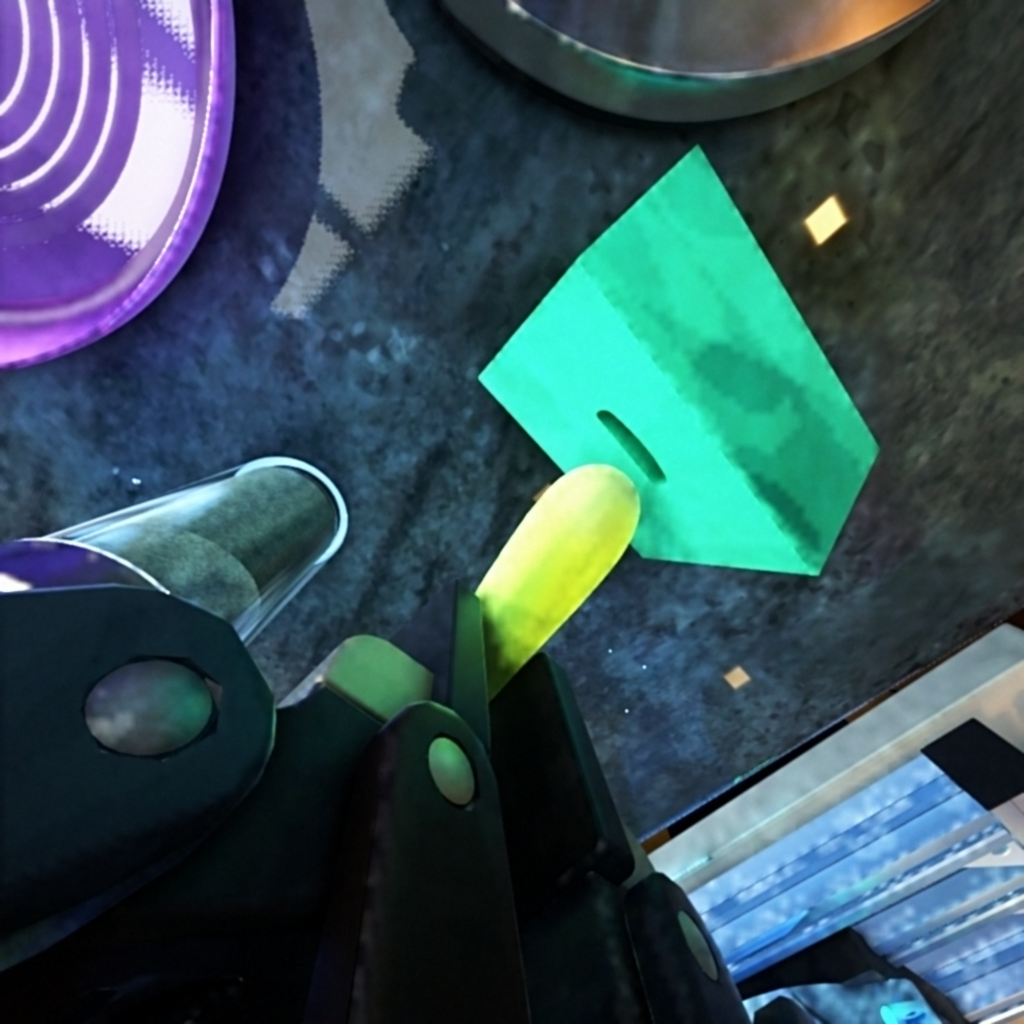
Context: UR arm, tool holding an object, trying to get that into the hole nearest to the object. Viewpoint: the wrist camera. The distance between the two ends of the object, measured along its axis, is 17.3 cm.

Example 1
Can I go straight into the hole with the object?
No. Swing the object's rear end 9° towards the camera, pivoting on its leading end. Shift the object 1.7 mm left. Then slide it straight in.
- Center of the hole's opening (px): [634, 448]
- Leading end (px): [622, 476]
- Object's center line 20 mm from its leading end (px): [568, 549]
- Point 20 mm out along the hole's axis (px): [584, 514]
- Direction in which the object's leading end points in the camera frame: [0.61, -0.78, 0.15]
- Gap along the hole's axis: 7.5 mm
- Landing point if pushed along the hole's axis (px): [640, 452]
